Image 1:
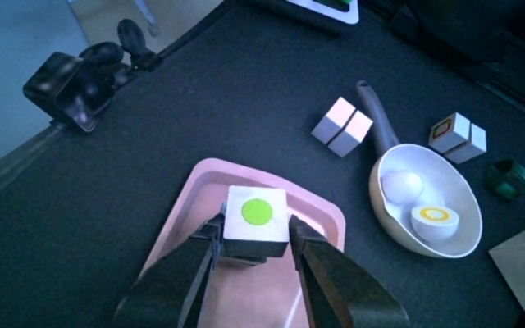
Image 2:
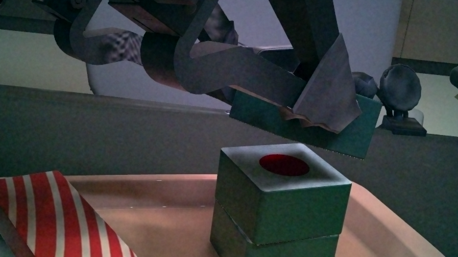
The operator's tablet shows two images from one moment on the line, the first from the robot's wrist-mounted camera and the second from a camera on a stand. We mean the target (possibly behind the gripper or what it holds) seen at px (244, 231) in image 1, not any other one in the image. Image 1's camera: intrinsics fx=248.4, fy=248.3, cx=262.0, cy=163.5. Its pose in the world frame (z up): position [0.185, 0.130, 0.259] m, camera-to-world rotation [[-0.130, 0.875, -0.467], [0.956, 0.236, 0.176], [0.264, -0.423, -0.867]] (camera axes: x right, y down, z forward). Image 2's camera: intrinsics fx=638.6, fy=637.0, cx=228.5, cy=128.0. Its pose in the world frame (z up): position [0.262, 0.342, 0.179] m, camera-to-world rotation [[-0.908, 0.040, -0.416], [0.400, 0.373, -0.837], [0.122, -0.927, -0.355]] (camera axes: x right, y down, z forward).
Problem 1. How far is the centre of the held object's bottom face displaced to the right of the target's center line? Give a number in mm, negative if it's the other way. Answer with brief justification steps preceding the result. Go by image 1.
Leading end at (254, 229), target at (244, 231)
Gap along the axis ≈ 11.7 mm
Pushed straight on, it lands at (250, 232)
Its miss has a component of 5.9 px to the right
Scale that way ≈ 1.41 px/mm
Offset = 5.9 / 1.41 = 4.2 mm
=> 4.2

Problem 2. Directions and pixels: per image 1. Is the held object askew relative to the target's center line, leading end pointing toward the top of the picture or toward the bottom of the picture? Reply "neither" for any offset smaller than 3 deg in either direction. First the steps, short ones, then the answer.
Leading end at (254, 229)
20 mm back along its center line: (257, 212)
If it were straight, that would be at (262, 222)
The difference has a component of 10.3 px toward the top of the picture
At about 1.68 px/mm, that's 10.3 / 1.68 = 6.1 mm
Its rear end leans asin(6.1 / 20) = 18° that way, so its leading end points toward the bottom of the picture
=> Down

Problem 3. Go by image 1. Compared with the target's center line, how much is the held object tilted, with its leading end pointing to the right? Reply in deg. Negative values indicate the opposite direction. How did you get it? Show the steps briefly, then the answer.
Leading end at (254, 229)
20 mm back along its center line: (257, 212)
If it were straight, that would be at (262, 222)
The difference has a component of 4.9 px to the left
At about 1.64 px/mm, that's 4.9 / 1.64 = 3.0 mm
Its rear end leans asin(3.0 / 20) = 9° that way, so its leading end points to the right
=> 9

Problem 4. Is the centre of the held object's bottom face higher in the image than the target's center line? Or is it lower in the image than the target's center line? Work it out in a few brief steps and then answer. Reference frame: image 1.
Leading end at (254, 229), target at (244, 231)
Gap along the axis ≈ 11.7 mm
Pushed straight on, it lands at (250, 232)
Its miss has a component of 1.2 px toward the bottom of the picture
Scale that way ≈ 1.47 px/mm
Offset = 1.2 / 1.47 = 0.8 mm
=> Lower

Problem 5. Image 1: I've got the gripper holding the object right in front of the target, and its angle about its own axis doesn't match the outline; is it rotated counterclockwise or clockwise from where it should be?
It's rotated 4° counterclockwise from where it should be.

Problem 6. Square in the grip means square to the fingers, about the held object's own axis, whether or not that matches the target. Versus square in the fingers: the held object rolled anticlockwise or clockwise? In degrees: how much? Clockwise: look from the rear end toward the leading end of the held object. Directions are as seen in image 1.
0 deg

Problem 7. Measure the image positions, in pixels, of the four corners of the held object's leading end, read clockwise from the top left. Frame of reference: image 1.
(228, 204), (280, 207), (283, 258), (222, 255)

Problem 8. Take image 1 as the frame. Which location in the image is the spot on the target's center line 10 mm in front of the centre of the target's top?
(247, 228)

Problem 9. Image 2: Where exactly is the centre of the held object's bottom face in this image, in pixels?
(294, 139)

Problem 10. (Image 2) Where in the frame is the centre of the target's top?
(284, 164)

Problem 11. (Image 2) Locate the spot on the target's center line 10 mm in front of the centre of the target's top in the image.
(288, 139)

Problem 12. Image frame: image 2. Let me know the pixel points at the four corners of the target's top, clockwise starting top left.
(218, 146), (302, 141), (355, 183), (262, 191)

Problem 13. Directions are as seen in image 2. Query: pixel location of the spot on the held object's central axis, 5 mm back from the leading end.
(298, 125)

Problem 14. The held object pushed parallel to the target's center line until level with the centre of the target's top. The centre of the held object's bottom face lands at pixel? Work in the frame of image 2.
(289, 169)
